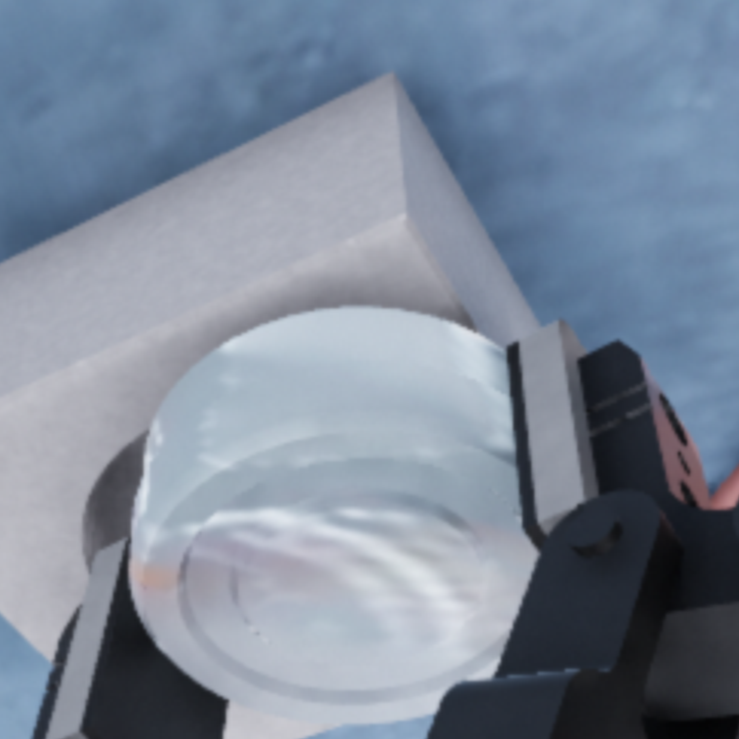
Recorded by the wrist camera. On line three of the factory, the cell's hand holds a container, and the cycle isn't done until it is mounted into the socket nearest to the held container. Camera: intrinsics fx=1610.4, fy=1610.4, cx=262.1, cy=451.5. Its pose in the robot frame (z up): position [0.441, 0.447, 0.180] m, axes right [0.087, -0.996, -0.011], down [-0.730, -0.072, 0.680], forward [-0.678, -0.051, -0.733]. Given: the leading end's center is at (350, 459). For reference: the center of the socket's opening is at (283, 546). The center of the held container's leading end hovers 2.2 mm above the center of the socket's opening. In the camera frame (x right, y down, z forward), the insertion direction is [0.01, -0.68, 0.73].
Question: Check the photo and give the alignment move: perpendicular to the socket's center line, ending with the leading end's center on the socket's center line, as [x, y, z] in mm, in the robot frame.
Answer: [-18.7, 6.5, 0.0]
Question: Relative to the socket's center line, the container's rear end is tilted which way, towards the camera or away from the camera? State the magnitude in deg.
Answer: away, 0.5 degrees
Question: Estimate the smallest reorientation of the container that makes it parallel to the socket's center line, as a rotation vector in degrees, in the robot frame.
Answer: [-2, 0, 0]
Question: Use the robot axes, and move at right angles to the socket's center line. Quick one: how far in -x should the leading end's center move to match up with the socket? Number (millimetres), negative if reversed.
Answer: 18.7
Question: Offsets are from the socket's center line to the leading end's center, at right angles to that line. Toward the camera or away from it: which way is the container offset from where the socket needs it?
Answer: Toward
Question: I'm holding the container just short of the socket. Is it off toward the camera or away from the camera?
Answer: It's off toward the camera.
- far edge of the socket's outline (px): (288, 675)
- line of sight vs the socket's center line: 46.2 degrees
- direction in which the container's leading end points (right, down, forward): [-0.02, -0.69, 0.73]
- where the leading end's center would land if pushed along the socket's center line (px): (349, 447)
